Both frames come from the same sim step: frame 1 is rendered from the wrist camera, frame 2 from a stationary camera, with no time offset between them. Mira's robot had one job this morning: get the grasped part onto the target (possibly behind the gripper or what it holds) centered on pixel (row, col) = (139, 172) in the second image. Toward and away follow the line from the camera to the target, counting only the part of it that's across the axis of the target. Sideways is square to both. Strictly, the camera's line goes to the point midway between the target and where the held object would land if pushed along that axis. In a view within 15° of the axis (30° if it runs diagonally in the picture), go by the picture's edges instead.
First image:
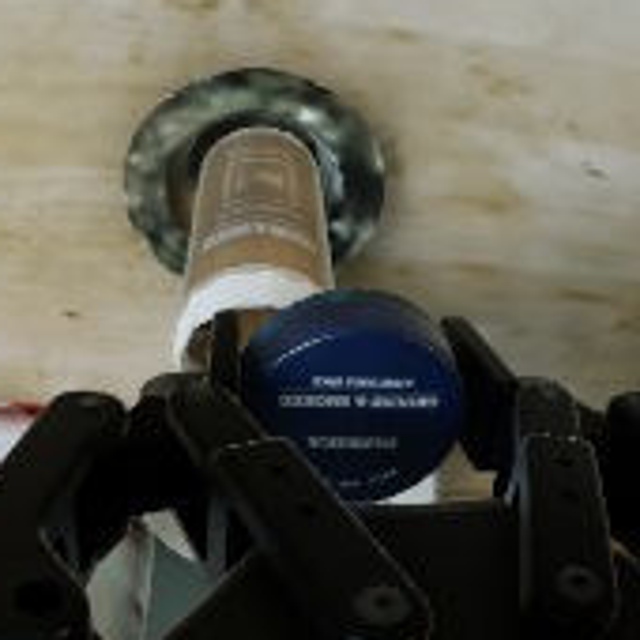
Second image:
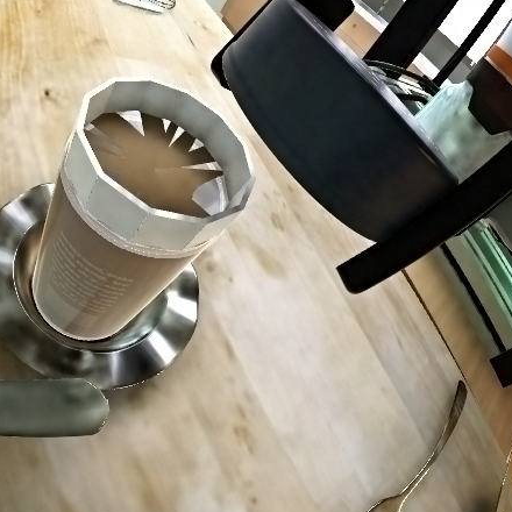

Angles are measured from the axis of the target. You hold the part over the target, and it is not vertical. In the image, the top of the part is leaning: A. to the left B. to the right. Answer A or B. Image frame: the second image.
B
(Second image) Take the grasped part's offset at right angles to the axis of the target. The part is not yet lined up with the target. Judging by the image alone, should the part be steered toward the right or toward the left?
Toward the left
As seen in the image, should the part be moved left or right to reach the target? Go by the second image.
Left
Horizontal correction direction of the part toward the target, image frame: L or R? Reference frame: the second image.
L
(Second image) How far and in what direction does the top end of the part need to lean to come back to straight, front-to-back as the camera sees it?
8° toward the camera
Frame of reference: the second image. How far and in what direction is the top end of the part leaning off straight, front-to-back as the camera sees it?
8° away from the camera
